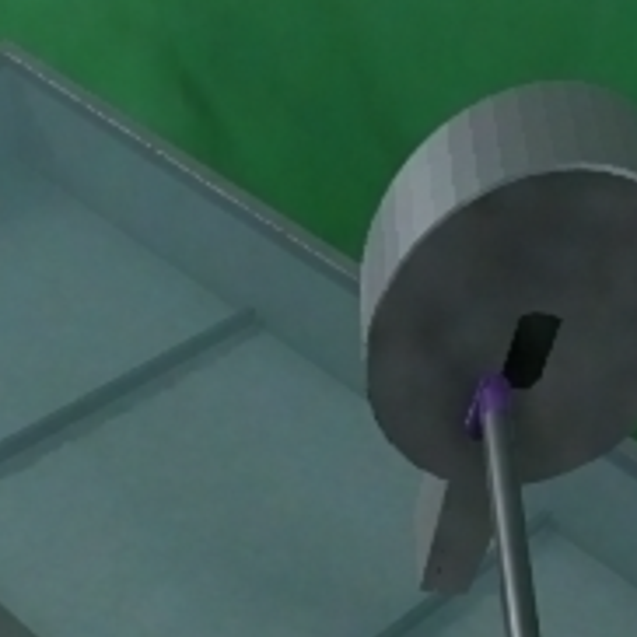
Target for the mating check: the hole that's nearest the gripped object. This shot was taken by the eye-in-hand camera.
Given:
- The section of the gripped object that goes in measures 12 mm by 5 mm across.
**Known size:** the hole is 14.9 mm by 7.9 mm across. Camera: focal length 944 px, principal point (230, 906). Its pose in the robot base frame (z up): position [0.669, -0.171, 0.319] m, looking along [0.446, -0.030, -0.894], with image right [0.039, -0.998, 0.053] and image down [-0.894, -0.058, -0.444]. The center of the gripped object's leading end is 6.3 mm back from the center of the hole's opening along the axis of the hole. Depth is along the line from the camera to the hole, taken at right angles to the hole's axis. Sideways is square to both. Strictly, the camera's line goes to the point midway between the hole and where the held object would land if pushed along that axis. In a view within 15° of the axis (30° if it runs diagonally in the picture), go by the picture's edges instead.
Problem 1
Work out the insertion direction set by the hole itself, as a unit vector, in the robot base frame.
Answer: [1.00, 0.00, 0.00]

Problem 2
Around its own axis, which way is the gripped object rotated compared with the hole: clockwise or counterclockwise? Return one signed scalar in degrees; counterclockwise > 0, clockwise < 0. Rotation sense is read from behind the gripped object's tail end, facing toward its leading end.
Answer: -3

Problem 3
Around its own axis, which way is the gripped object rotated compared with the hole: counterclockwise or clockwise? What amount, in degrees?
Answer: Clockwise, 3°

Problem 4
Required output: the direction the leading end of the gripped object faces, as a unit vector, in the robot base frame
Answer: [1.00, 0.00, 0.01]

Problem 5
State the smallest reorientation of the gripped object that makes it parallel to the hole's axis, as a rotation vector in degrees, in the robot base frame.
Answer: [0, 0, 0]

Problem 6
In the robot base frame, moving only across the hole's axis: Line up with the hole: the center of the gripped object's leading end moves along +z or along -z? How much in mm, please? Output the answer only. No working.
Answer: +z, 5.9 mm

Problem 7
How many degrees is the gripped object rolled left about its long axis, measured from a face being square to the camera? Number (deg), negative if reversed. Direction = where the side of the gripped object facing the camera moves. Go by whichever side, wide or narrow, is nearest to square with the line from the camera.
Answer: -26
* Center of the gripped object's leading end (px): (485, 399)
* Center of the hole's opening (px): (528, 352)
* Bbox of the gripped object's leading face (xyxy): [466, 370, 506, 427]
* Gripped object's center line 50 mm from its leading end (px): (507, 593)
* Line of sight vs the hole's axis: 35°
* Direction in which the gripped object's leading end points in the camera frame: [0.04, -0.90, 0.44]
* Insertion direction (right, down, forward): [0.04, -0.89, 0.45]
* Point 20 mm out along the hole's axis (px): (540, 422)
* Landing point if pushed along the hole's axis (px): (482, 379)
